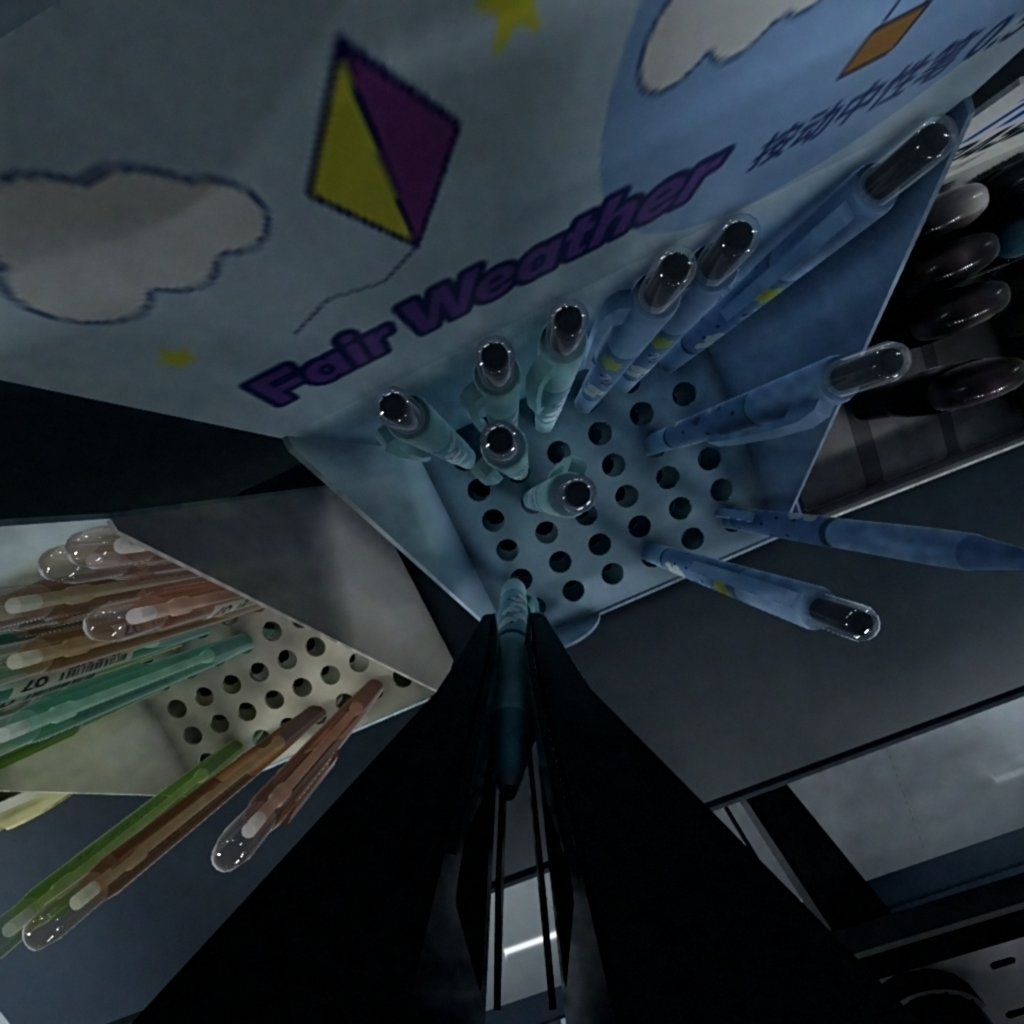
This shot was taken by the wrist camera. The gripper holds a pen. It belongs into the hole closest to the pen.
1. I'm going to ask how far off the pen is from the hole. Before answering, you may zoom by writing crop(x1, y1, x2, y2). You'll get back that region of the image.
crop(460, 540, 560, 640)
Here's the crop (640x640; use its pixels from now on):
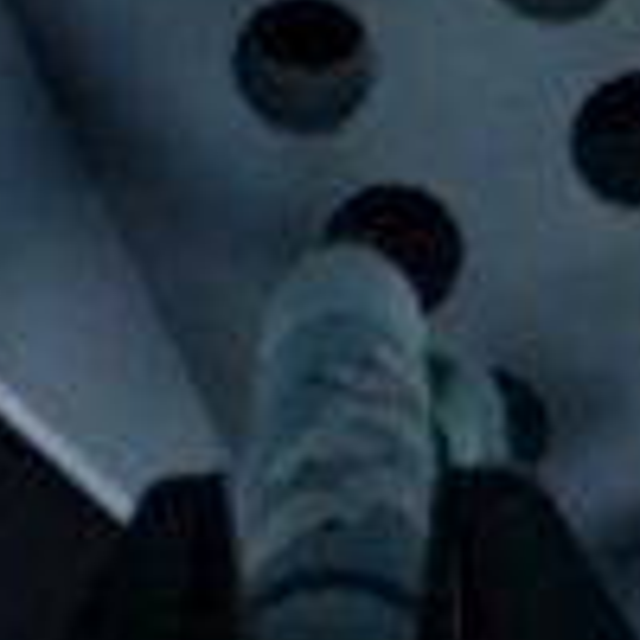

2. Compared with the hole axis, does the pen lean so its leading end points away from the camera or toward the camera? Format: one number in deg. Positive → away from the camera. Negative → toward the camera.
8.4

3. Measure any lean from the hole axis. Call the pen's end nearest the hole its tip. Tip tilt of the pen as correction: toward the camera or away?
As correction, the tip should be tilted 8.4° toward the camera.

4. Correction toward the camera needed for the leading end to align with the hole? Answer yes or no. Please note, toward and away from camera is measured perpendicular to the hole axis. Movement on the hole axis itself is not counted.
yes

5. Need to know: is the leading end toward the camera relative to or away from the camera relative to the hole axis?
away

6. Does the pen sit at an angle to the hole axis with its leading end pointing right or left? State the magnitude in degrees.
left, 0.5°

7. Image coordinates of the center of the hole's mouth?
(392,252)

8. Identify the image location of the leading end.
(345,287)

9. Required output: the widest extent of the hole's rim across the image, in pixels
143 px

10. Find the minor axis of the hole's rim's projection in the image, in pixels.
137 px

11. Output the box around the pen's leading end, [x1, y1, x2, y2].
[294, 236, 396, 339]

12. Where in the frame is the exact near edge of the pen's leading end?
(347,235)

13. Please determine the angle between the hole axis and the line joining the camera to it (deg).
18.7°

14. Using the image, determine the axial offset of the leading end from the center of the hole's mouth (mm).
2.2 mm

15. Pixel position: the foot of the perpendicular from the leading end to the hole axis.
(392,261)

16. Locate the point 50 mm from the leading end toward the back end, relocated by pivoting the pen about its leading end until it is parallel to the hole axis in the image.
(327,573)

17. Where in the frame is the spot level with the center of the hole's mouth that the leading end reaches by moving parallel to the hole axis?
(346,278)
